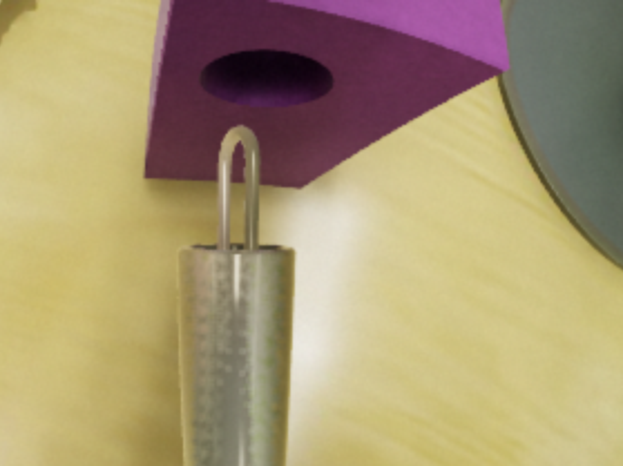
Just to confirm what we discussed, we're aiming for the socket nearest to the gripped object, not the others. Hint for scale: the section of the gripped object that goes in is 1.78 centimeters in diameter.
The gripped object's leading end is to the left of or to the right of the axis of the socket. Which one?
left

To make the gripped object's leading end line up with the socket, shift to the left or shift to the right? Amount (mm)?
4.0 mm right

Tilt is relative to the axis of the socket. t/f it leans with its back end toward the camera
false

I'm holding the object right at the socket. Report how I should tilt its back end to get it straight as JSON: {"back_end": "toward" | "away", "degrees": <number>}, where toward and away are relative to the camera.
{"back_end": "toward", "degrees": 11}

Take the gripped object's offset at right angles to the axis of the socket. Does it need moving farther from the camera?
Yes.

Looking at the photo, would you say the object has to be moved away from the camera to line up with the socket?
Yes

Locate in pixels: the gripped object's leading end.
x=238, y=126

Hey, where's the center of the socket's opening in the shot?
x=266, y=81

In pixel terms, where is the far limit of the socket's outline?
x=264, y=106

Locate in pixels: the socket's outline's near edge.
x=269, y=49

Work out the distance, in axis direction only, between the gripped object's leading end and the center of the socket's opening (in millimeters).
9.4

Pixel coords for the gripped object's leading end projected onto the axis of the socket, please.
x=265, y=133

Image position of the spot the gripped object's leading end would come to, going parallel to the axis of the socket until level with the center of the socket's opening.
x=240, y=72

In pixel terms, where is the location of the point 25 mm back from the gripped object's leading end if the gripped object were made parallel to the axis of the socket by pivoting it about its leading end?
x=233, y=290

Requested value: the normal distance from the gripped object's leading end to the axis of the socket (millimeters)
5.0
